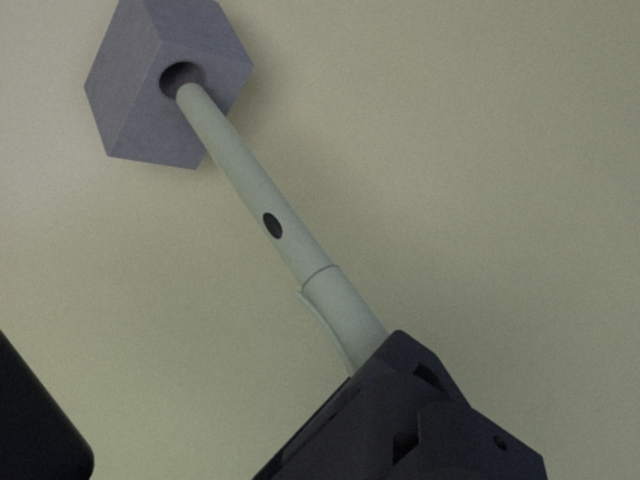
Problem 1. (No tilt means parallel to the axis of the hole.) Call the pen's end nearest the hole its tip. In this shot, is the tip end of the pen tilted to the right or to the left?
It's tilted to the left.

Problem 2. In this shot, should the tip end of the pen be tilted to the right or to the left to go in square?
It should be tilted to the right.

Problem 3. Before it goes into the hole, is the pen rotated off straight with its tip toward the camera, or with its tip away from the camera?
It's rotated with its tip toward the camera.

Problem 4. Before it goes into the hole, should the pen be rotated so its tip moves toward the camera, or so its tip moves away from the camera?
It should be rotated so its tip moves away from the camera.

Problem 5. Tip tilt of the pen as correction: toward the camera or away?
As correction, the tip should be tilted 8° away from the camera.

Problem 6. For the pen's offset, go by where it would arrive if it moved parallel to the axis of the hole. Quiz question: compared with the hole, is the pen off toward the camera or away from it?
Away from it

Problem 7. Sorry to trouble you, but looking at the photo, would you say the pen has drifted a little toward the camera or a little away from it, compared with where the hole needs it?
away
